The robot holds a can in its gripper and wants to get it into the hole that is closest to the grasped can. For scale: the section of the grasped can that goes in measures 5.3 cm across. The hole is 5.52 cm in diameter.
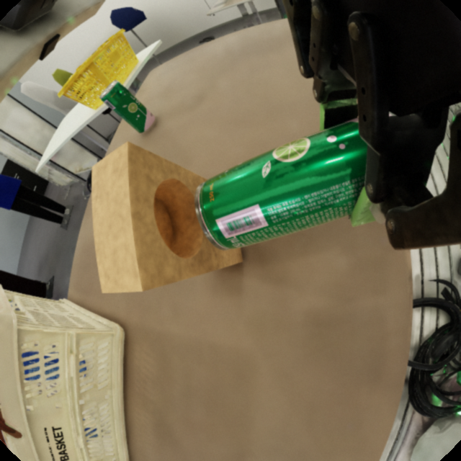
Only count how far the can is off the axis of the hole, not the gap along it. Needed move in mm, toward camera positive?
17.8 mm
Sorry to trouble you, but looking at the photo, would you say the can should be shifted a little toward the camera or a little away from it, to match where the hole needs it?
toward
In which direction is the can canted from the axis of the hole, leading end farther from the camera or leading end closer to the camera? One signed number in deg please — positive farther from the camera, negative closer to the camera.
5
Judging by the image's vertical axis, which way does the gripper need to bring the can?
Up
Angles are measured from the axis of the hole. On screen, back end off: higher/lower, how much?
Higher, 5°
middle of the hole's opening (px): (181, 217)
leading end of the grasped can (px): (216, 215)
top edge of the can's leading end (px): (204, 182)
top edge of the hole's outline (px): (171, 178)
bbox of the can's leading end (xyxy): [193, 182, 234, 250]
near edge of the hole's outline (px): (156, 224)
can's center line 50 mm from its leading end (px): (283, 191)
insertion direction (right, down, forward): [-0.91, 0.21, 0.36]
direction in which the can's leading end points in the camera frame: [-0.85, 0.28, 0.44]
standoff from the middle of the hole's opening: 17.0 mm
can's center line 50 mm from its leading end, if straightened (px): (286, 197)
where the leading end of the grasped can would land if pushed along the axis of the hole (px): (196, 221)
